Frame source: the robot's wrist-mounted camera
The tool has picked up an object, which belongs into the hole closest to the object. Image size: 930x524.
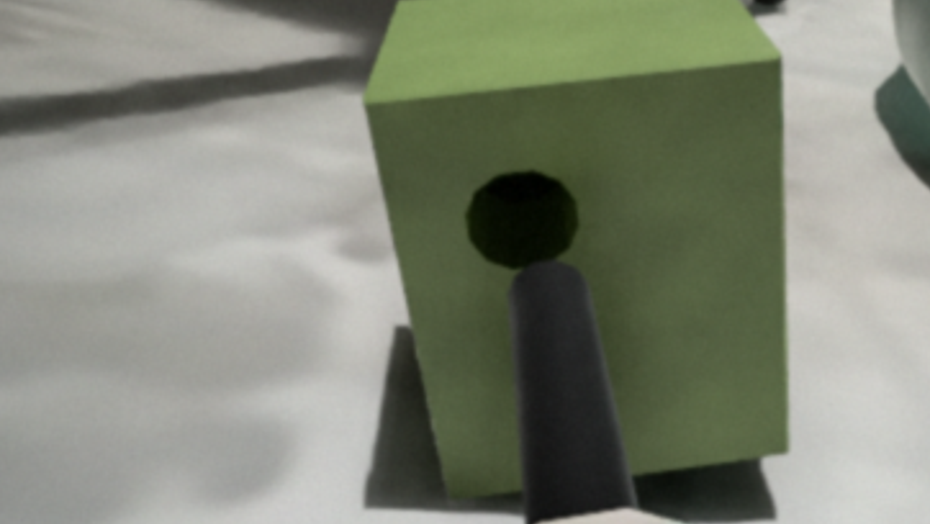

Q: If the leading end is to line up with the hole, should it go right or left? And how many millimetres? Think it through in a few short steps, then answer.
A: Leading end at (548, 291), hole at (522, 221)
Gap along the axis ≈ 6.3 mm
Pushed straight in, it lands at (546, 258)
Its miss has a component of 21.7 px right
Scale that way ≈ 11.35 px/mm
Offset = 21.7 / 11.35 = 1.9 mm
Answer: 1.9 mm left

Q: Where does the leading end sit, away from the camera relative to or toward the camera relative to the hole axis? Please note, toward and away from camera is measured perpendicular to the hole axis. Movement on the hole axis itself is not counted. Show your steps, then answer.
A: Leading end at (548, 291), hole at (522, 221)
Gap along the axis ≈ 6.3 mm
Pushed straight in, it lands at (546, 258)
Its miss has a component of 38.4 px away from the camera
Scale that way ≈ 10.21 px/mm
Offset = 38.4 / 10.21 = 3.8 mm
Answer: Away

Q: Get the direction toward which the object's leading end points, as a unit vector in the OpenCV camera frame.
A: [-0.12, -0.47, 0.87]

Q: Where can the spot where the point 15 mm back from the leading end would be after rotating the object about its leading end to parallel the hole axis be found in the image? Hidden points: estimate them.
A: (556, 387)

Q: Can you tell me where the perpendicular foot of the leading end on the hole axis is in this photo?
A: (523, 252)
